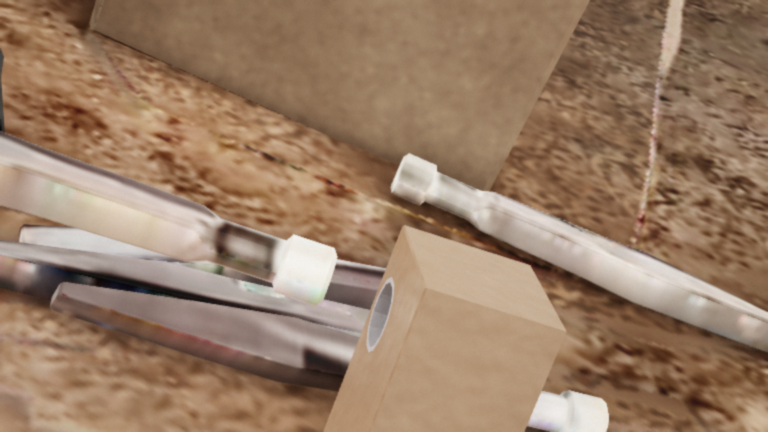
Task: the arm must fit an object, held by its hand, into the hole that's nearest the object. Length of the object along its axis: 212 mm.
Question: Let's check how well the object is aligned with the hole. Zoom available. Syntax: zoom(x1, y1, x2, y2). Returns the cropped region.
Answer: zoom(140, 92, 480, 432)
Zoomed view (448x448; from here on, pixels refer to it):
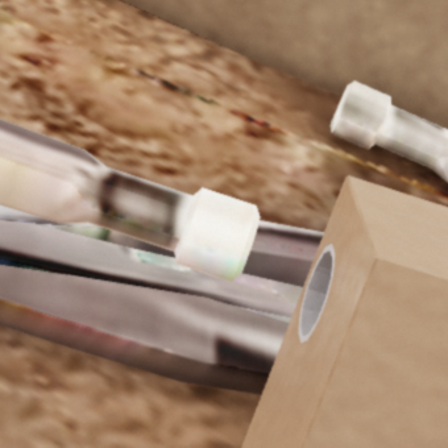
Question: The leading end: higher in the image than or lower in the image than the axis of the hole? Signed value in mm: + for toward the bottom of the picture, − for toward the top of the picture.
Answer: -6
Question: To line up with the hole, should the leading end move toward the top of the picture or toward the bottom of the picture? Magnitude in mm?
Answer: 6 mm down
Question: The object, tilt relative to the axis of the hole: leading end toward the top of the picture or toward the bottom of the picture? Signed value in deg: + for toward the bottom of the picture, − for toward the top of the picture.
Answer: 1
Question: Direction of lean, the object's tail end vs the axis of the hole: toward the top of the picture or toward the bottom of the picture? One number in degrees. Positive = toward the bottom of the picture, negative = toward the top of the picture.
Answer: -1
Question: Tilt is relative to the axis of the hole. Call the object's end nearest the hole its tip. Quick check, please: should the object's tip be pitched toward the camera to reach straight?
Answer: No
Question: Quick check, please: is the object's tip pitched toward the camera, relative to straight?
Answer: Yes
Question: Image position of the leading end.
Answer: [250, 246]
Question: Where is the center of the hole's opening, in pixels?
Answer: [316, 293]
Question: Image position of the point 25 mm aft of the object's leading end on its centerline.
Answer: [155, 214]
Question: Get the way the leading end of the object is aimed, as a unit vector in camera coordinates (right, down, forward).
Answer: [0.95, 0.32, 0.07]
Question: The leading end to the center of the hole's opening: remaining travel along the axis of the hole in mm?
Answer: 20 mm
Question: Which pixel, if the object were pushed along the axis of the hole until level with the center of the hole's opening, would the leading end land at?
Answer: [324, 269]
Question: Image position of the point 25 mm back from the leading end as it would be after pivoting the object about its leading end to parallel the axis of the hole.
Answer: [155, 216]
